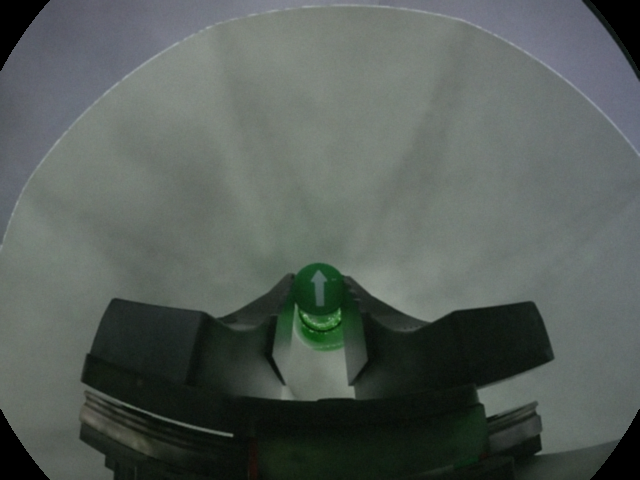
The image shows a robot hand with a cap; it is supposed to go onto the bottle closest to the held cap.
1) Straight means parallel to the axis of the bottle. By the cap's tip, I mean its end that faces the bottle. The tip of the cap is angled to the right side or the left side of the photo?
It is angled to the left side.
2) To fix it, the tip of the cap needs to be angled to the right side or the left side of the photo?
It needs to be angled to the right side.
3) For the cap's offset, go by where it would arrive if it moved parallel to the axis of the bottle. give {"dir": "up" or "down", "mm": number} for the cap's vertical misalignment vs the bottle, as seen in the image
{"dir": "up", "mm": 7}
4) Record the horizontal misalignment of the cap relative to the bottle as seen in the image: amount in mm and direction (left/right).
1 mm left
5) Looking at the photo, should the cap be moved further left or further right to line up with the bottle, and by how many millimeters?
Further right, 1 mm
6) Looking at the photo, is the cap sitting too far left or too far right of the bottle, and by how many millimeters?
Too far left, 1 mm
